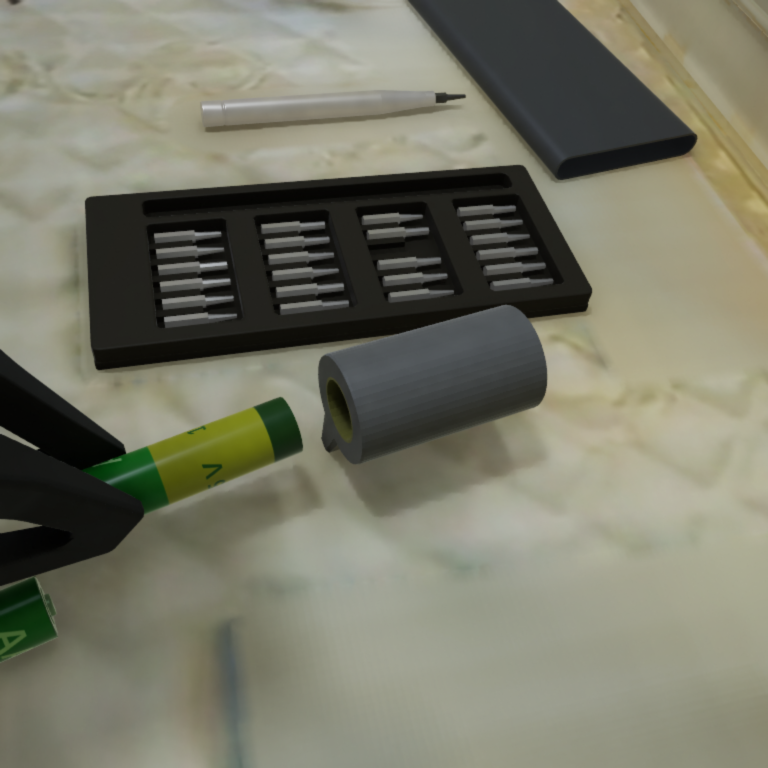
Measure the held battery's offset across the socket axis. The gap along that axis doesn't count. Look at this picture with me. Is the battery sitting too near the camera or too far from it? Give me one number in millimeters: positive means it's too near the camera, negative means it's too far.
-2.3 mm
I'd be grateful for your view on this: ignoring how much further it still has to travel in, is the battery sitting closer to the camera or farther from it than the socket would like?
farther
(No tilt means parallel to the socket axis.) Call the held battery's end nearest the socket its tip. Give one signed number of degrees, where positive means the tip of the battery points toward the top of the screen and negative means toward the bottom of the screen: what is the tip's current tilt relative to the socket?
4.3
